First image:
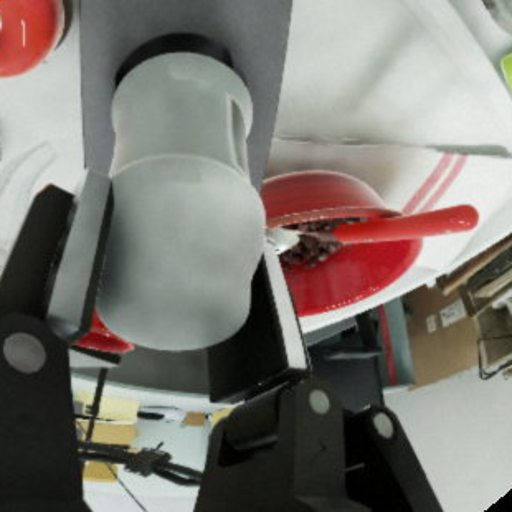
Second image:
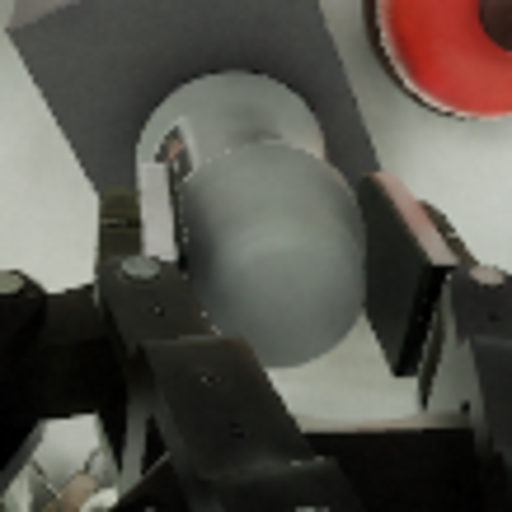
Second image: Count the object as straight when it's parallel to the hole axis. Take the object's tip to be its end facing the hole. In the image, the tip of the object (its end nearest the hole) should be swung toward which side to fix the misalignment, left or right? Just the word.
right

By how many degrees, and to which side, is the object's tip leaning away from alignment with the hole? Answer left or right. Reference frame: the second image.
4.5 degrees, left

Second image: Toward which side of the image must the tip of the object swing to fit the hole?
Right

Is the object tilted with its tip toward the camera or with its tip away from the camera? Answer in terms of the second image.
It's tilted 8.7° with its tip away from the camera.

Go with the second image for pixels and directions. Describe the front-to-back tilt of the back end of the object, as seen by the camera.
Leaning toward the camera

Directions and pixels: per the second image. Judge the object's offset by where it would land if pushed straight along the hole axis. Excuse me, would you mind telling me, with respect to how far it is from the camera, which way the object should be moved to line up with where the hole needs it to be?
Farther from the camera
